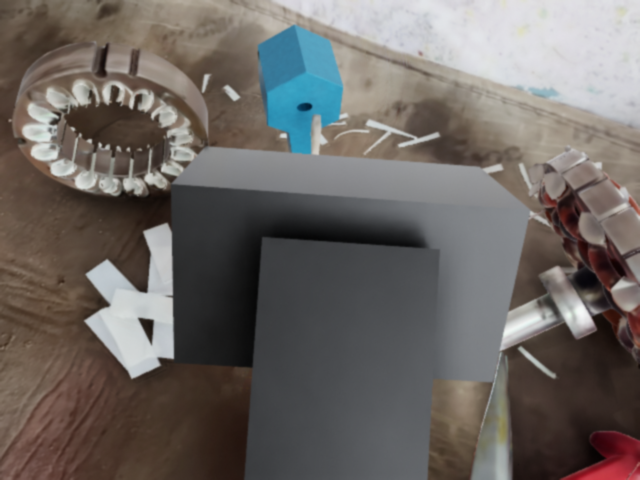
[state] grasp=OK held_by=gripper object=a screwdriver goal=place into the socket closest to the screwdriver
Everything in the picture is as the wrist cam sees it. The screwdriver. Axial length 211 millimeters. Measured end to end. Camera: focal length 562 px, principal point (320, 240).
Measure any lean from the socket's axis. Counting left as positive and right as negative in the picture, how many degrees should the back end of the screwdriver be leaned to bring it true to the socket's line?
-12°
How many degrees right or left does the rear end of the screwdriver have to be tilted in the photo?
12° right.
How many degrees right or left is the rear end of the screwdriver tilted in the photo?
12° left.
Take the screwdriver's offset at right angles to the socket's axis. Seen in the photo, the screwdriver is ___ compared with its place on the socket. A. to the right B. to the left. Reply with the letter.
A
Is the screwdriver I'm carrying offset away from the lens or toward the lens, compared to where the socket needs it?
It's offset toward the lens.
